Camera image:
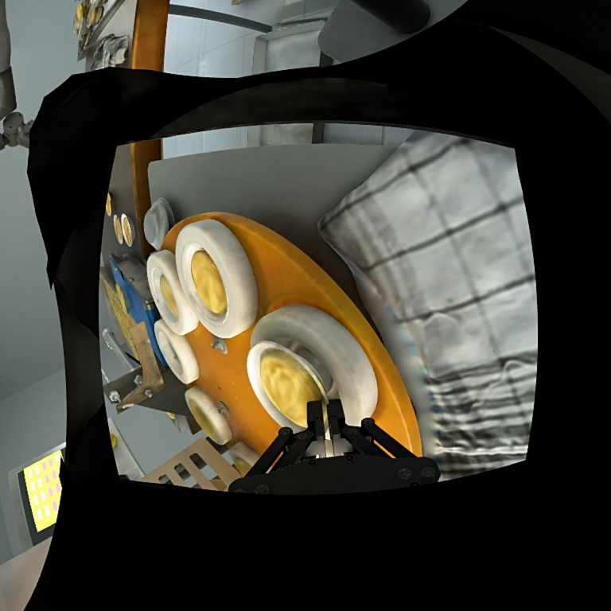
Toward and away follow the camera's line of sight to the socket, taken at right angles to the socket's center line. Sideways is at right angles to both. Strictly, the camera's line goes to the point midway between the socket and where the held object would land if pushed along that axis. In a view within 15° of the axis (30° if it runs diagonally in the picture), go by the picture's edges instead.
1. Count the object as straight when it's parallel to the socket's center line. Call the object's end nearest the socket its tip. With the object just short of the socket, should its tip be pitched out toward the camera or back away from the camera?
Out toward the camera
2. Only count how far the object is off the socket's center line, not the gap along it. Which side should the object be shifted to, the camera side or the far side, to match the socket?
The far side, 4.6 mm.
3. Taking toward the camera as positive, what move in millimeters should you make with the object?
-4.6 mm
